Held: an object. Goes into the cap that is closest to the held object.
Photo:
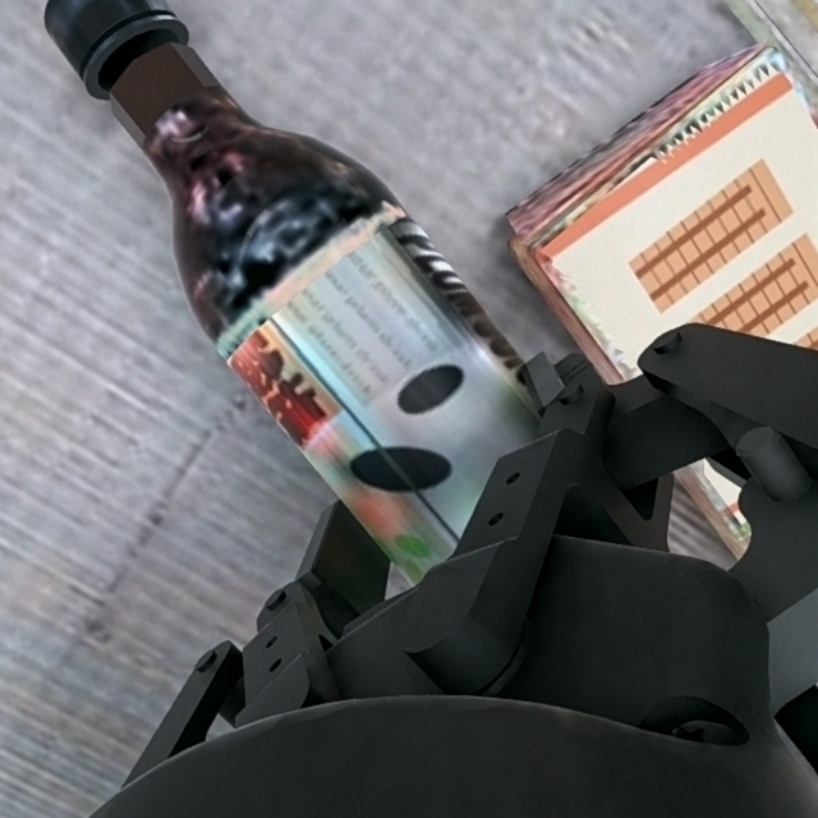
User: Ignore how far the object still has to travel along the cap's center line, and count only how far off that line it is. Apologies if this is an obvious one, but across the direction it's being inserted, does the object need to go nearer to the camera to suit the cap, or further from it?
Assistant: further
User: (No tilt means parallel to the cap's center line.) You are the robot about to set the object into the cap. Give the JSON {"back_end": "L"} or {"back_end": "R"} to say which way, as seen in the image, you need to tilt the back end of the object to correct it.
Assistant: {"back_end": "L"}
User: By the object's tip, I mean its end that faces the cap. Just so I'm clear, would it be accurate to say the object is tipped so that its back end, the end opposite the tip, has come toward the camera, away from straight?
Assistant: Yes
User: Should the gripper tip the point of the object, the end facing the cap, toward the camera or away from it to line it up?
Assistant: Toward the camera
